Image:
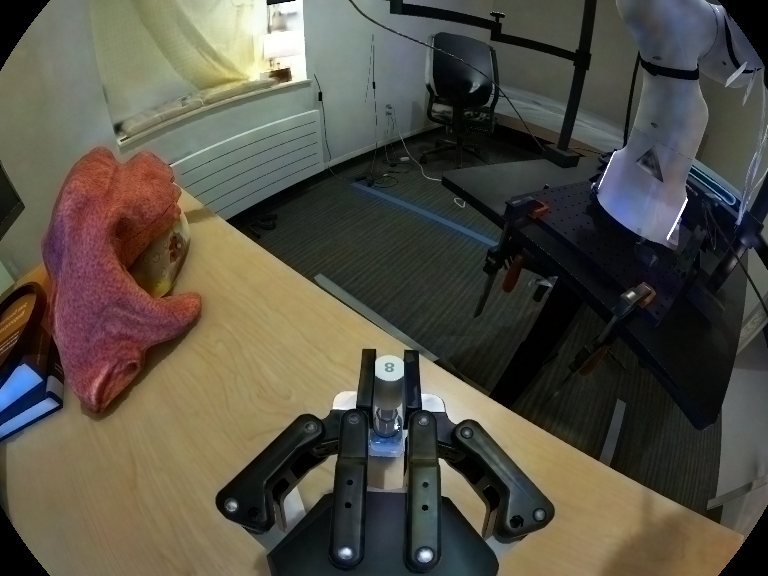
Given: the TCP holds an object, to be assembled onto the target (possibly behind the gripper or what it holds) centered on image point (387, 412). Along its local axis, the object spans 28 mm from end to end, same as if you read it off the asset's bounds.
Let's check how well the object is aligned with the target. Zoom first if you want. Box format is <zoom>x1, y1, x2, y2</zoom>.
<zoom>330, 340, 430, 440</zoom>
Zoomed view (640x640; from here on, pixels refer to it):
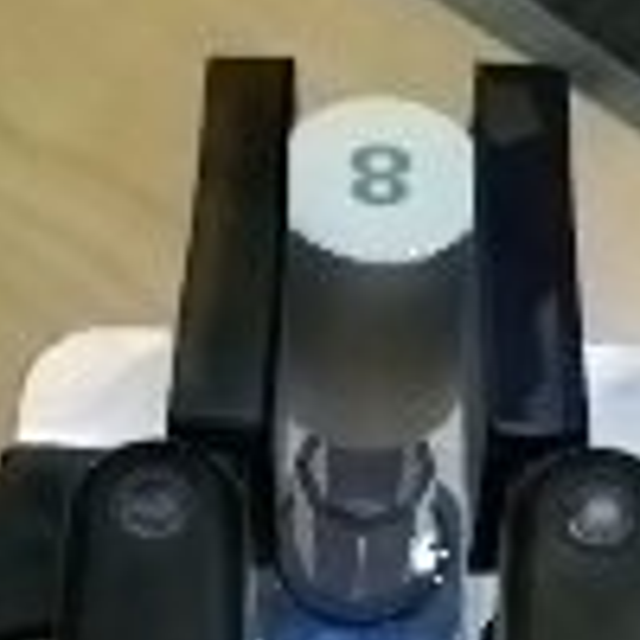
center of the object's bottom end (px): [368, 367]
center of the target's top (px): [365, 465]
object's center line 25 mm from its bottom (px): [380, 194]
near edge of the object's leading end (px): [363, 452]
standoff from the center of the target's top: 17.4 mm
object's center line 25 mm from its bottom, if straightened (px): [375, 238]
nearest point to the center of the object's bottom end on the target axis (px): [369, 395]
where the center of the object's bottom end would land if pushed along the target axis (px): [364, 439]
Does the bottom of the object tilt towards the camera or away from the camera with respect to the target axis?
towards
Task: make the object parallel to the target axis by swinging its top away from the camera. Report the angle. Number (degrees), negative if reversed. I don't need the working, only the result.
-10
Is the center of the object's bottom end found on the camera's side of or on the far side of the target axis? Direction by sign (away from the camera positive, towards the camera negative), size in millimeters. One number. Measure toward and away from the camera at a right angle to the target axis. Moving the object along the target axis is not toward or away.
2.7
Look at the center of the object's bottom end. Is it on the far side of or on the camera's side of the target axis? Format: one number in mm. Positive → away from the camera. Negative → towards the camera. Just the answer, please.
2.7
